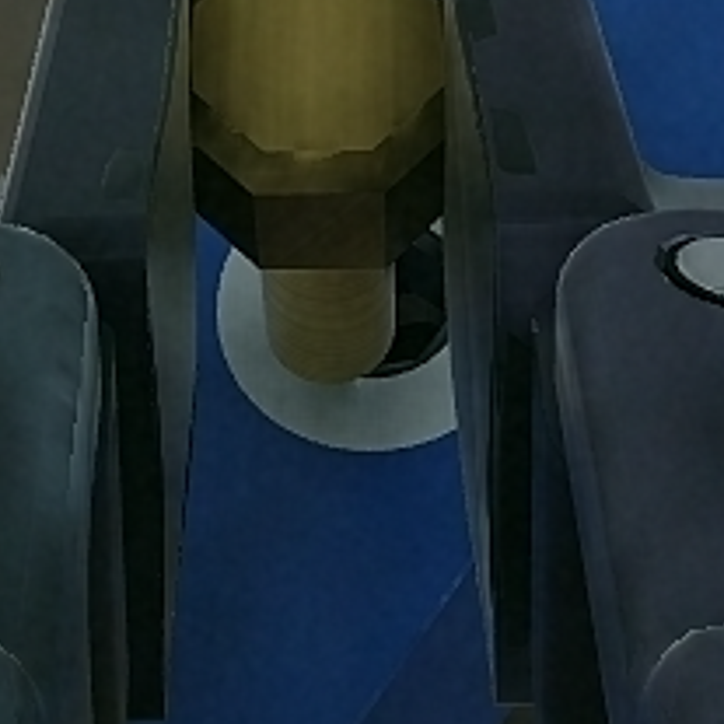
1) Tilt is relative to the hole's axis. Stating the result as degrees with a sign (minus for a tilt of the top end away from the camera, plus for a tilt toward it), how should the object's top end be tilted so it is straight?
-2°
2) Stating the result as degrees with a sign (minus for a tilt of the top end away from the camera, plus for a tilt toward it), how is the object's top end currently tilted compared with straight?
+2°
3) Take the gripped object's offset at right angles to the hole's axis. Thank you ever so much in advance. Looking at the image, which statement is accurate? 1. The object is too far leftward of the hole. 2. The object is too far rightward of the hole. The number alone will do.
1
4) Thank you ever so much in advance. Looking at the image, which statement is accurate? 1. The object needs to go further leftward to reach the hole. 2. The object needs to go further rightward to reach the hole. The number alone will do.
2
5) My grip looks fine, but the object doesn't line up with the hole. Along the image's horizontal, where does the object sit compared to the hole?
To the left of it.
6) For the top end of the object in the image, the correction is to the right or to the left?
left
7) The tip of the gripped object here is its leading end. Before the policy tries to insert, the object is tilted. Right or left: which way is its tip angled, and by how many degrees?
Left, 7 degrees
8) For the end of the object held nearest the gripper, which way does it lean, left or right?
right
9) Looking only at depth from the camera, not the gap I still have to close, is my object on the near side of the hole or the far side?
It's on the near side.
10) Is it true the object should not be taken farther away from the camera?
No
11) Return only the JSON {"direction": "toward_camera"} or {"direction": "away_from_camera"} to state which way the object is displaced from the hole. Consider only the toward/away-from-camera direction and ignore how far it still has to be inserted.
{"direction": "toward_camera"}
